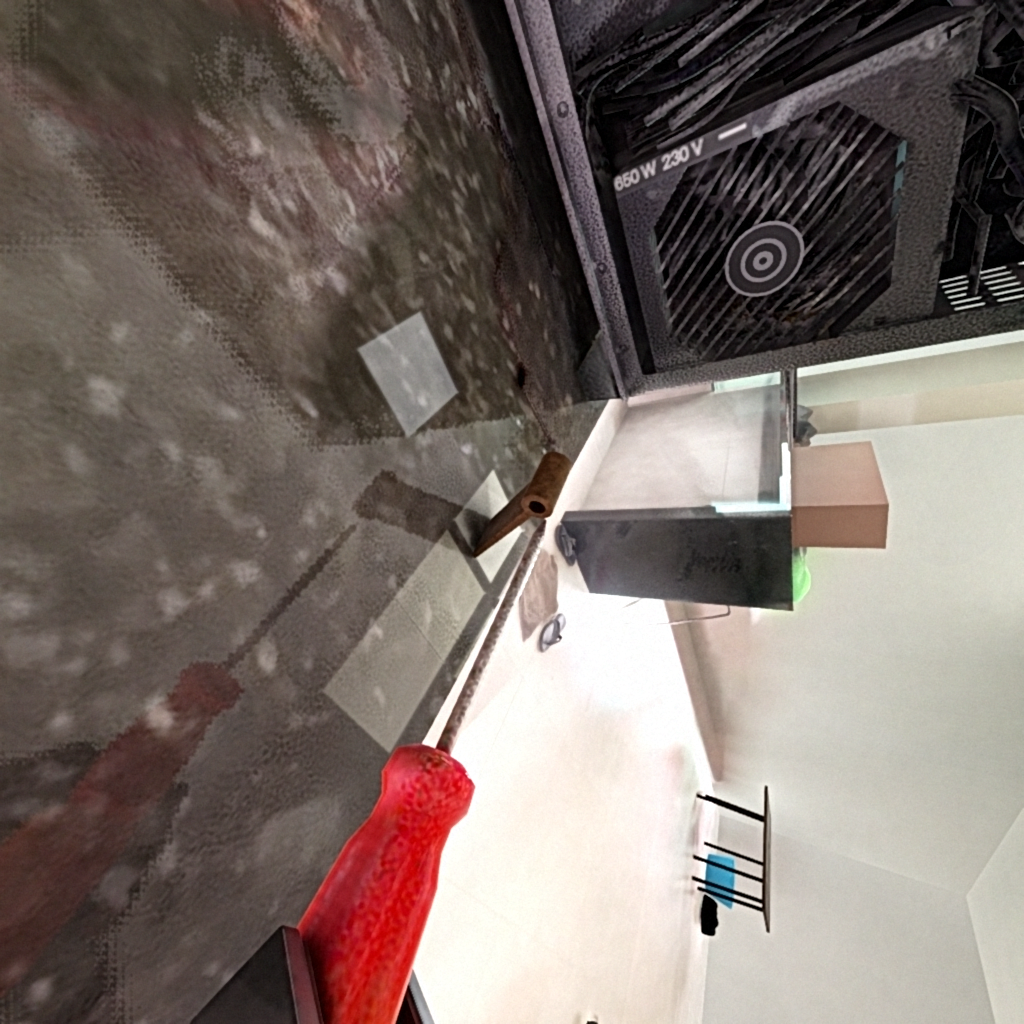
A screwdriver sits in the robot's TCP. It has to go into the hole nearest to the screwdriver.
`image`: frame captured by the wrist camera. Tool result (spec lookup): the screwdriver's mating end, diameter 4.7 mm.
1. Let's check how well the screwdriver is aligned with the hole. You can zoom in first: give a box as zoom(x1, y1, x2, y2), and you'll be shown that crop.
zoom(480, 450, 610, 580)
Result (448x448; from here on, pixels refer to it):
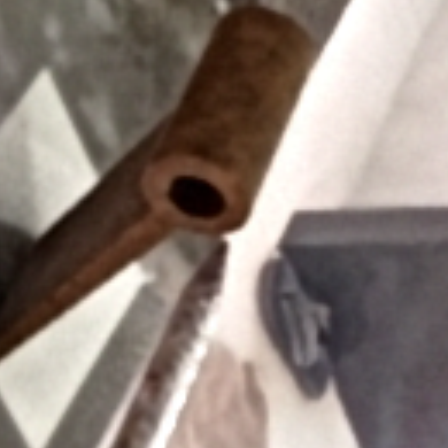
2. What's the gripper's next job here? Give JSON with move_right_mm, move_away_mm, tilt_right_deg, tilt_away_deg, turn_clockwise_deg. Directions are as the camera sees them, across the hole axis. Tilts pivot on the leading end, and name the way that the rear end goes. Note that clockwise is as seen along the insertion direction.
{"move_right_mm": -5.2, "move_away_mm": 0.4, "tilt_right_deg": 1, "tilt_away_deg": 4, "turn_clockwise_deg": 0}
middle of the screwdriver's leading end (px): (225, 242)
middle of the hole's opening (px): (195, 197)
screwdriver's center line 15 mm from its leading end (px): (183, 338)
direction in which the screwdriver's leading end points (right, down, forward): [0.36, -0.68, 0.64]
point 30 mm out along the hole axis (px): (101, 403)
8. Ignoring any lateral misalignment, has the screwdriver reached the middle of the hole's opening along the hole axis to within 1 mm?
no
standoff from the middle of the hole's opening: 4.5 mm
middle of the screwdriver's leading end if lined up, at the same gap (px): (183, 225)
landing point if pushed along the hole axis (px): (238, 213)
